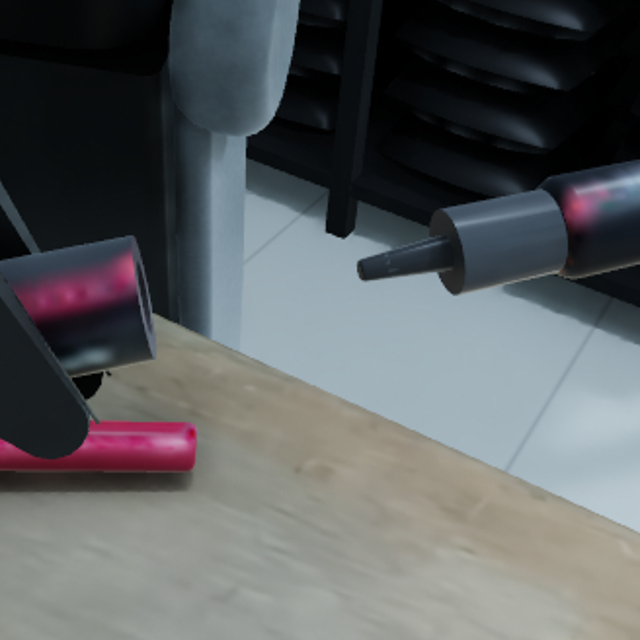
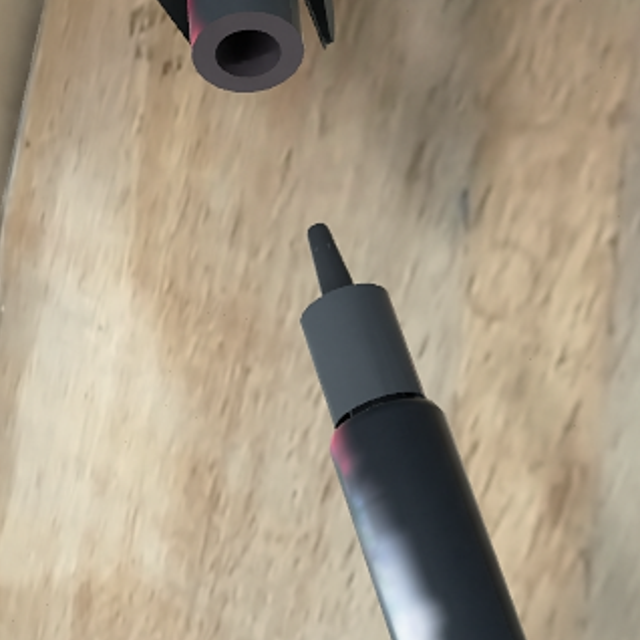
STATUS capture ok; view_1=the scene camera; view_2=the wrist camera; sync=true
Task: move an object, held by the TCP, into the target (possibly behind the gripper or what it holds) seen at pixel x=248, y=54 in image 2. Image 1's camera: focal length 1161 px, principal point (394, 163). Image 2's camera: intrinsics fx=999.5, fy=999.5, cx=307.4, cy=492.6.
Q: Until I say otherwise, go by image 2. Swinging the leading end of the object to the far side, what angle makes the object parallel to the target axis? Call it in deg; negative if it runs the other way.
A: -1
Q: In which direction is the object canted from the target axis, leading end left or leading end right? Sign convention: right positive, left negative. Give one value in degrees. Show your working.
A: Leading end at (316, 228)
50 mm back along its center line: (440, 590)
If it were straight, that would be at (358, 608)
The difference has a component of 83.0 px right
At about 8.73 px/mm, that's 83.0 / 8.73 = 9.5 mm
Its tail end leans asin(9.5 / 50) = 11° that way, so its leading end points left
Final answer: -11
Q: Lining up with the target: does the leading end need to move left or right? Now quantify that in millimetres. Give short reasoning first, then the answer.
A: Leading end at (316, 228), target at (248, 54)
Gap along the axis ≈ 26.8 mm
Pushed straight in, it lands at (297, 57)
Its miss has a component of 48.8 px right
Scale that way ≈ 7.31 px/mm
Offset = 48.8 / 7.31 = 6.7 mm
Final answer: left, 6.7 mm
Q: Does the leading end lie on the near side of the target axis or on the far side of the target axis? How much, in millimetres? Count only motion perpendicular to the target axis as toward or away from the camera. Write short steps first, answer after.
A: Image 2: leading end at (316, 228), target at (248, 54)
Image 1: leading end at (359, 271), target at (144, 297)
Let g be the gap along the axis, d the offset away from image 2's camera, and s the offset to the right in image 2
s ≈ 6.7 mm
In image 2 it looks 21.3 mm out along the axis: 0.76 g + 0.65 d - 0.02 s = 21.3
In image 1 it looks 2.1 mm across the axis (down is positive): 1.0 d + 0.05 s = 2.1
Solving: g = 26.7 mm, d = 1.8 mm
Final answer: far side, 1.8 mm
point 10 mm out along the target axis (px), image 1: (226, 281)
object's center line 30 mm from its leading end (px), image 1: (563, 227)
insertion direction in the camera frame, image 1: [-0.97, 0.18, -0.14]
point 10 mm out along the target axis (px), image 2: (253, 116)
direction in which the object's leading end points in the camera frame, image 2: [-0.28, -0.91, 0.31]
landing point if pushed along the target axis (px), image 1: (151, 312)
